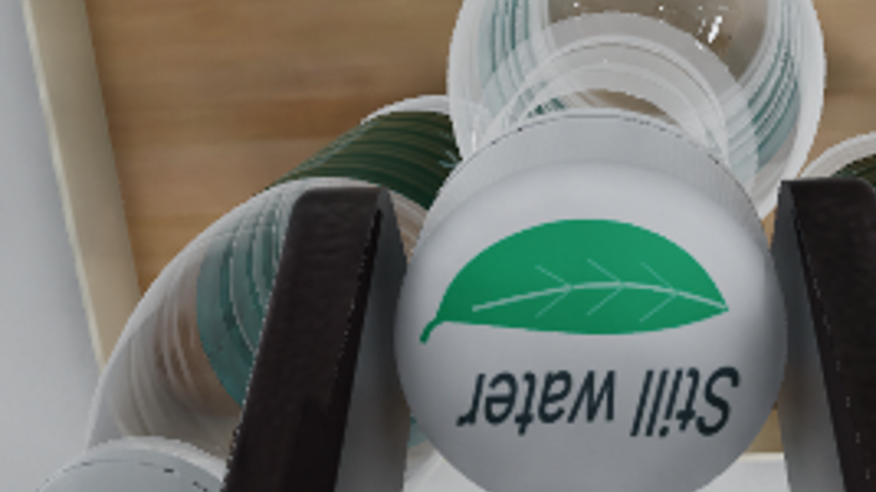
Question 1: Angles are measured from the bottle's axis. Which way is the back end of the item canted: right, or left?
It's canted right.
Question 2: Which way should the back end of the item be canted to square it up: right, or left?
It should be canted left.
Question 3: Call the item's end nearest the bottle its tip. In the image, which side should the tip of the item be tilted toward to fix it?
Right
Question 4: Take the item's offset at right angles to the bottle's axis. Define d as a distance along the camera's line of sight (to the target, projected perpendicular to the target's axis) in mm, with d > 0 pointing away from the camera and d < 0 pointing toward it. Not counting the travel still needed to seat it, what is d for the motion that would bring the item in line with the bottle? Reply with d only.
-5.8
